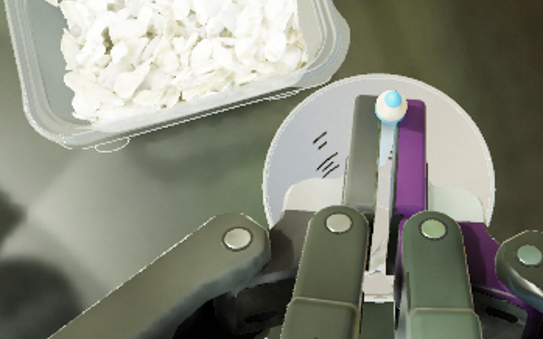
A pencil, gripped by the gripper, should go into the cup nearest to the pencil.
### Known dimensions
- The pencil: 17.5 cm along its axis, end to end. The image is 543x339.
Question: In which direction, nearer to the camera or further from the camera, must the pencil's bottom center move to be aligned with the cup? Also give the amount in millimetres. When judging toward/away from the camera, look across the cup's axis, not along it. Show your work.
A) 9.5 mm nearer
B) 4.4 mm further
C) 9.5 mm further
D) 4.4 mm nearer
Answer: Bottom at [378, 158], cup at [380, 181]
Gap along the axis ≈ 0.6 mm
Pushed straight in, it lands at [378, 159]
Its miss has a component of 21.8 px further from the camera
Scale that way ≈ 2.29 px/mm
Offset = 21.8 / 2.29 = 9.5 mm
So: A
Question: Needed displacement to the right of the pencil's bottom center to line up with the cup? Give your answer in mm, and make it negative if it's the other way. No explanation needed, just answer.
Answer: 1.8
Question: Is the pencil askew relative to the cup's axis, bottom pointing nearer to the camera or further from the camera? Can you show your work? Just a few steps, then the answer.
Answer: If it were straight, the pencil would be seen about 16° from end-on
It's seen about 4° from end-on
Its top leans 16 - 4 = 12° nearer to the camera, so its bottom points further from the camera
So: further
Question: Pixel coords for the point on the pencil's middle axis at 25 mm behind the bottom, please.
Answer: [379, 154]
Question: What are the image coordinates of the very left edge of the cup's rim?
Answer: [268, 167]
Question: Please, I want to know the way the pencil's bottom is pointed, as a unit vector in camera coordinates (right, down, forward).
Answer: [-0.06, 0.16, 0.98]
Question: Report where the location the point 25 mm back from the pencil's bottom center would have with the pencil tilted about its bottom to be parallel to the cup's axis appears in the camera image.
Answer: [380, 141]
